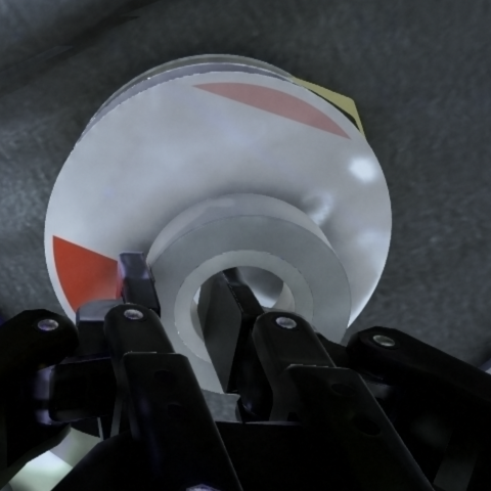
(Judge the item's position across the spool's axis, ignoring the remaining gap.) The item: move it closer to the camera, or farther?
Closer
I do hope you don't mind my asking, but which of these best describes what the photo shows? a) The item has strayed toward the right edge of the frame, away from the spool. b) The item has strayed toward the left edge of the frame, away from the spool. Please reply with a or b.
a
